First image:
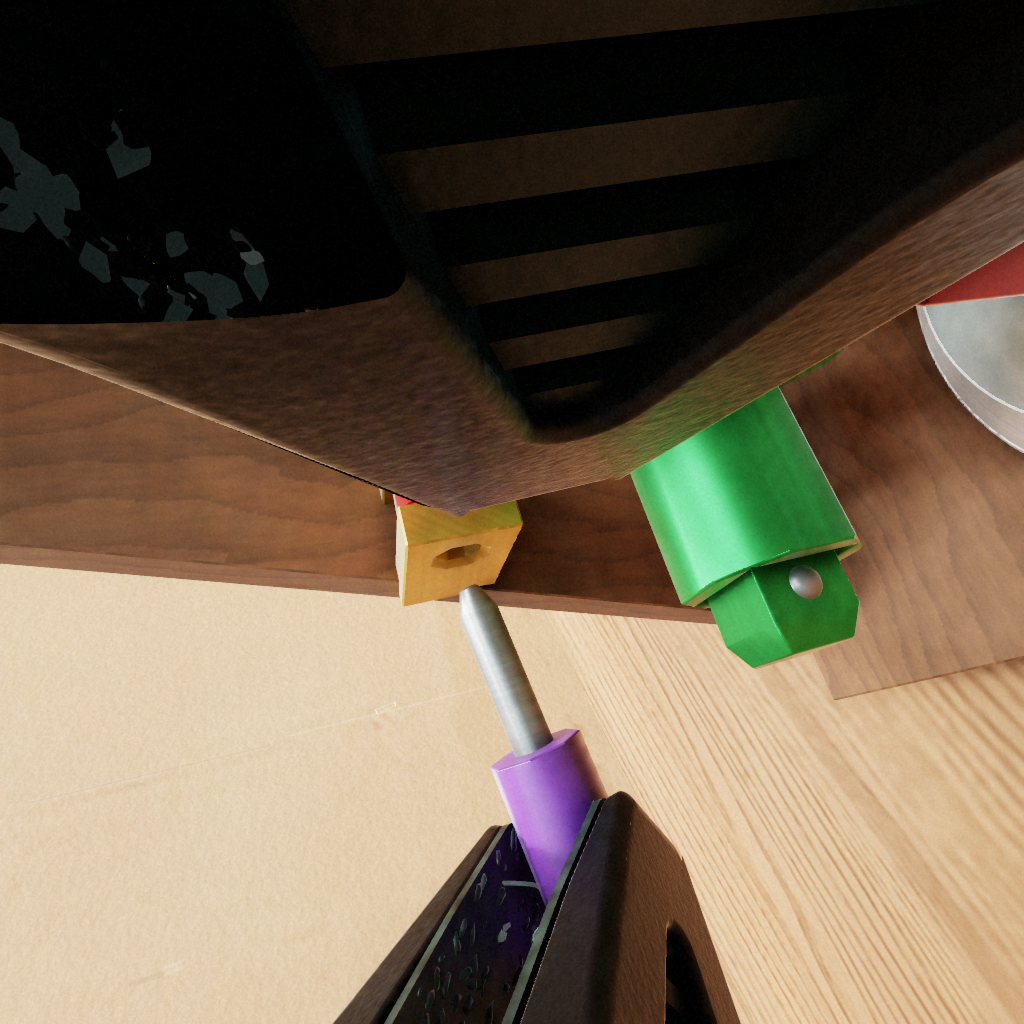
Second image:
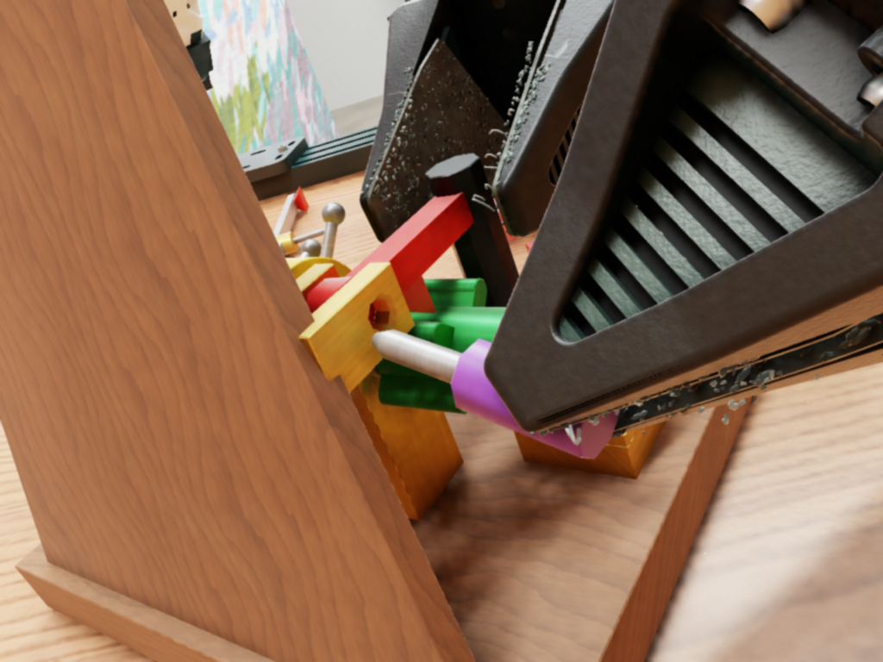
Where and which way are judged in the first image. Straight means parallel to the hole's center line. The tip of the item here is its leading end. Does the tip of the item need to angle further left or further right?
Further right
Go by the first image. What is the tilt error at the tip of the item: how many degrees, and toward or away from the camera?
10° toward the camera
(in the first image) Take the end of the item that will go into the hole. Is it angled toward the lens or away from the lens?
Toward the lens
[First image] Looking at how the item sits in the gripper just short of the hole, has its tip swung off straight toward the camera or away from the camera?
Its tip has swung 10° toward the camera.
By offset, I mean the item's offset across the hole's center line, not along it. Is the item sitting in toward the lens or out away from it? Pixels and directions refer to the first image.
out
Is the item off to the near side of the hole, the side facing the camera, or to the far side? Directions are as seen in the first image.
far
